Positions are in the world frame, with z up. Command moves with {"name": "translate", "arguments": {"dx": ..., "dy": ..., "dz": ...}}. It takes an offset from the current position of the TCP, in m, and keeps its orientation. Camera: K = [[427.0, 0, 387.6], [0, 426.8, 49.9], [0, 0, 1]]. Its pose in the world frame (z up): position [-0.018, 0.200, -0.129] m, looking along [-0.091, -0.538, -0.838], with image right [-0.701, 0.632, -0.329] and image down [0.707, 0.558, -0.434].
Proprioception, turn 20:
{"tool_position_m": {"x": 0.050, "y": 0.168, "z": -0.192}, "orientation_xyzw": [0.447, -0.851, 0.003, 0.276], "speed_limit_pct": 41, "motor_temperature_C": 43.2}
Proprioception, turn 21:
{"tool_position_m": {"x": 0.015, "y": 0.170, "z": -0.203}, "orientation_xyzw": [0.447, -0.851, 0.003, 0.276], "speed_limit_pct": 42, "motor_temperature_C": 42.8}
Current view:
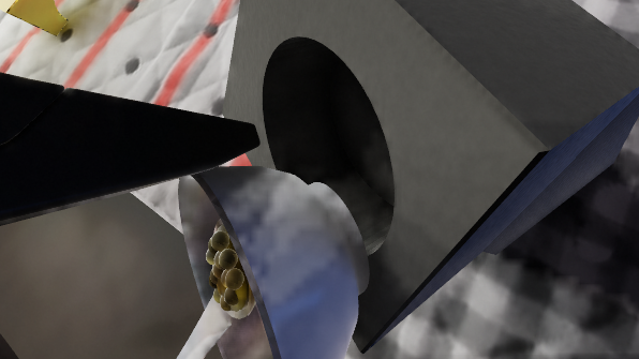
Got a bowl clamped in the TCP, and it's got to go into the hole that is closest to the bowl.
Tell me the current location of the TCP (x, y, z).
{"x": 0.015, "y": 0.170, "z": -0.203}
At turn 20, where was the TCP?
{"x": 0.050, "y": 0.168, "z": -0.192}
